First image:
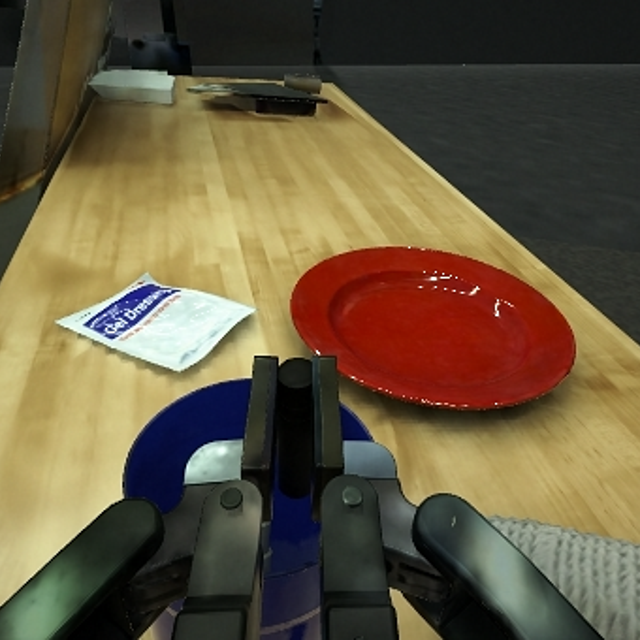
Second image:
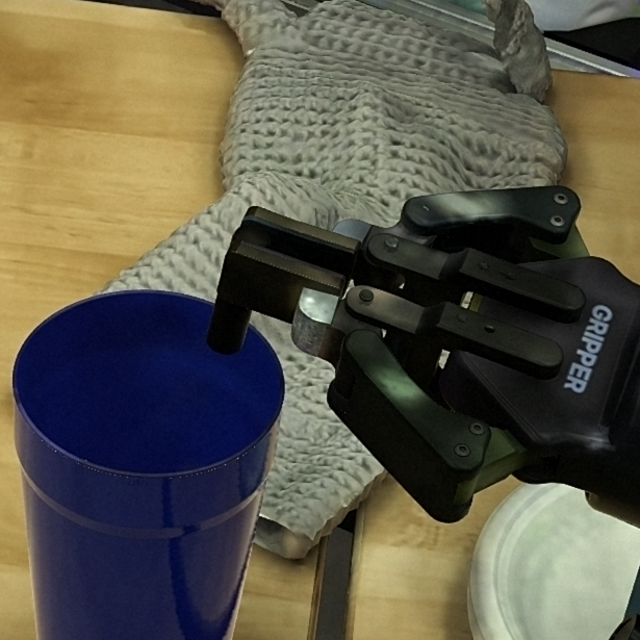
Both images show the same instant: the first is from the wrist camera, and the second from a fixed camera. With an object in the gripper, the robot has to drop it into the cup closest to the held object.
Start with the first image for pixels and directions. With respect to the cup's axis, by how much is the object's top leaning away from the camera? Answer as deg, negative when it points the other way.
-9
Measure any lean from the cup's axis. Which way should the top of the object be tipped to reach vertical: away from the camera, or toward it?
away
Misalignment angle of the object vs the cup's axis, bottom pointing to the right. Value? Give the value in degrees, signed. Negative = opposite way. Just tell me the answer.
3
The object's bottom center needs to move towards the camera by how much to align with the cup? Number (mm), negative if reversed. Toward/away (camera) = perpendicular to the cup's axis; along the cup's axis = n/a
-20.1
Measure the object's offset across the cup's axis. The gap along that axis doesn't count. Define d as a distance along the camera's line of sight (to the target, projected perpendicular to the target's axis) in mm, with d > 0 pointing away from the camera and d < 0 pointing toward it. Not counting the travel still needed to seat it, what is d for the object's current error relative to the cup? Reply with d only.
-20.1
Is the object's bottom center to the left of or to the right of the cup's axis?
Right
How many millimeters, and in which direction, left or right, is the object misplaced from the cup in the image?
13.6 mm, right
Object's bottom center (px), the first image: (296, 480)
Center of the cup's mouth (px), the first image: (256, 458)
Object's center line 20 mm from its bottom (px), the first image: (297, 439)
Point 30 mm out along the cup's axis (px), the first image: (259, 390)
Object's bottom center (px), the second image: (224, 340)
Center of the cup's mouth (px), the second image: (149, 379)
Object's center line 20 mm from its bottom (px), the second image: (235, 298)
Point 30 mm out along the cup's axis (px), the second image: (152, 309)
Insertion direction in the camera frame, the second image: [-0.05, 0.70, 0.72]
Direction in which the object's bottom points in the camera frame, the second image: [-0.17, 0.61, 0.77]
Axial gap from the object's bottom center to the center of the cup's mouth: 12.3 mm
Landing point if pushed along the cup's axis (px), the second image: (222, 368)
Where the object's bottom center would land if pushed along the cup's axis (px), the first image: (294, 508)
